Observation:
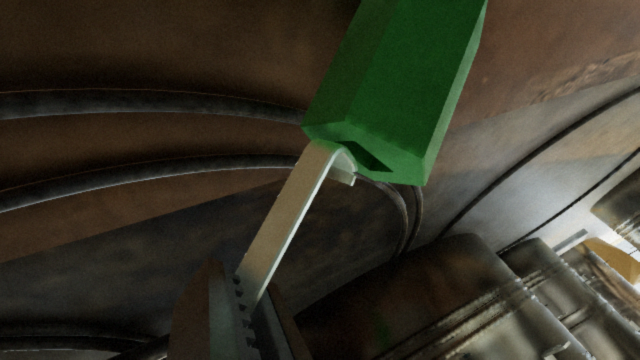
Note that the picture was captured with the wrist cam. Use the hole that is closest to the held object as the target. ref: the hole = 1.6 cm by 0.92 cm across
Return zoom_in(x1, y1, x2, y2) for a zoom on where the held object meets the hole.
zoom_in(140, 30, 460, 350)
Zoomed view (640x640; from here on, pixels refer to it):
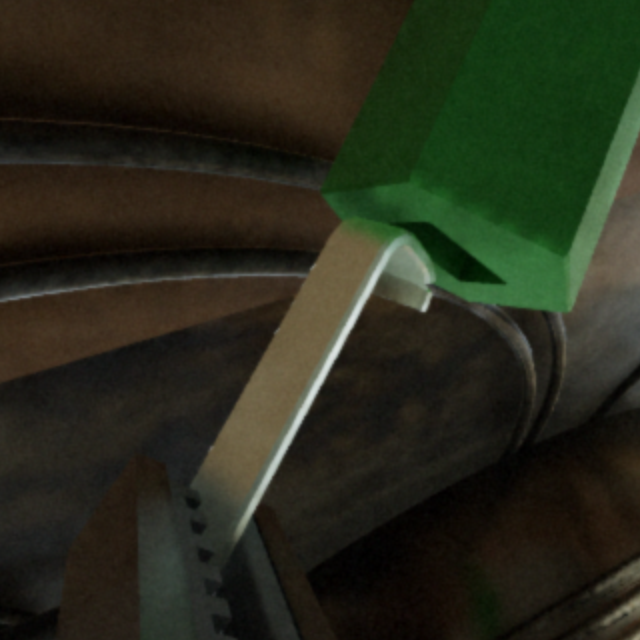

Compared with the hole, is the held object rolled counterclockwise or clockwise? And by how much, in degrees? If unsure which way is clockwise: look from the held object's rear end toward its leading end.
clockwise, 21°

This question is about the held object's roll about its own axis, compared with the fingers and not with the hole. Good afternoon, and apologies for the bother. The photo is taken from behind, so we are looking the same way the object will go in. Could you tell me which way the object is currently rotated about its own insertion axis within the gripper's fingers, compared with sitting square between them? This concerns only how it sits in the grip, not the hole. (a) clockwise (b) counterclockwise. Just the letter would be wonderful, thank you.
a

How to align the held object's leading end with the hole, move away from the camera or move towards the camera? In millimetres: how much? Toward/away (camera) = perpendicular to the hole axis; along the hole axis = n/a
away, 0.7 mm

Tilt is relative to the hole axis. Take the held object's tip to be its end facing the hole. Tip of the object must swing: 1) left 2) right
1

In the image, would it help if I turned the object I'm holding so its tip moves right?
No

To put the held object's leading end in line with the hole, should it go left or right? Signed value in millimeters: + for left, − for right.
-6.3

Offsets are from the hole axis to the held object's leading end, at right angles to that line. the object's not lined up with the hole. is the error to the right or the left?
to the left

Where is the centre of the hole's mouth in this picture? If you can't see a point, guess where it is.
(445, 254)

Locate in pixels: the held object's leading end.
(398, 239)

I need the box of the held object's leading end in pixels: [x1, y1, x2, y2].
[351, 207, 442, 269]

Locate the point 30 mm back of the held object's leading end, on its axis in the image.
(284, 454)

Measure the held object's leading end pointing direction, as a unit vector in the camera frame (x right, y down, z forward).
[0.46, -0.87, 0.19]

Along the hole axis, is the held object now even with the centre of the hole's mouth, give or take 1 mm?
yes

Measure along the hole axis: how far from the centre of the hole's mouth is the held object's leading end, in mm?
0.9 mm

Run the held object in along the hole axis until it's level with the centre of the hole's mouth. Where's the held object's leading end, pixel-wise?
(401, 233)

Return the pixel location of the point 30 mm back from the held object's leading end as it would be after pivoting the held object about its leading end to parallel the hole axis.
(297, 461)

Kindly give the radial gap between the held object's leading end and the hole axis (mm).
6.3 mm
